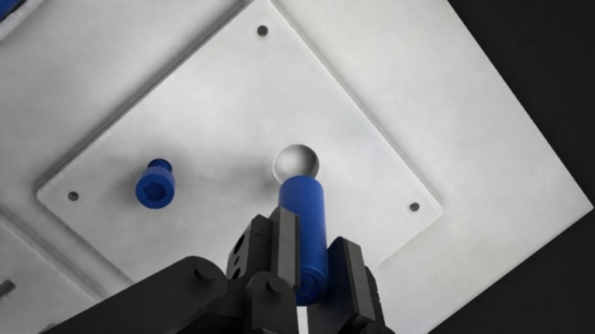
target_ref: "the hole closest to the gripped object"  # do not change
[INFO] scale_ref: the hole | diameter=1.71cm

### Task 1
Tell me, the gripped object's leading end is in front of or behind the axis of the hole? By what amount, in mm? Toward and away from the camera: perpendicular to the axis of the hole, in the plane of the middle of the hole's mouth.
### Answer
5.5 mm behind
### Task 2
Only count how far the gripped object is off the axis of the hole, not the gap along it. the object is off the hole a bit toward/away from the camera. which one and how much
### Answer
away, 5.5 mm
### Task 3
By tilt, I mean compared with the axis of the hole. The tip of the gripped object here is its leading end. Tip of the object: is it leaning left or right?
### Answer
Right.
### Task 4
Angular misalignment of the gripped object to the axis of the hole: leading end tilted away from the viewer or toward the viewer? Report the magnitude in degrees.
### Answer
7° toward
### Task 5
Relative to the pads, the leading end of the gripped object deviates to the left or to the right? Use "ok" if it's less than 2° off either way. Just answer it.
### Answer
ok
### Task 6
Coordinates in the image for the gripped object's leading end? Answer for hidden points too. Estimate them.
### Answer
[301, 193]
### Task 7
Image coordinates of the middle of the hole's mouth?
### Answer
[295, 166]
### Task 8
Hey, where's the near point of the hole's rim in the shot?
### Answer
[288, 145]
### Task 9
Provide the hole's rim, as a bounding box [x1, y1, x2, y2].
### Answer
[272, 144, 318, 187]
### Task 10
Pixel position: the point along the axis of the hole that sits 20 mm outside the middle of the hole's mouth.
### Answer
[302, 187]
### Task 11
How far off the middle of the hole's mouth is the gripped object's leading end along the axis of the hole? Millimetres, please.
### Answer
12.8 mm
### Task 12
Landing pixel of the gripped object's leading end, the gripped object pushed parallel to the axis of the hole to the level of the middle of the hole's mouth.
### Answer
[296, 180]
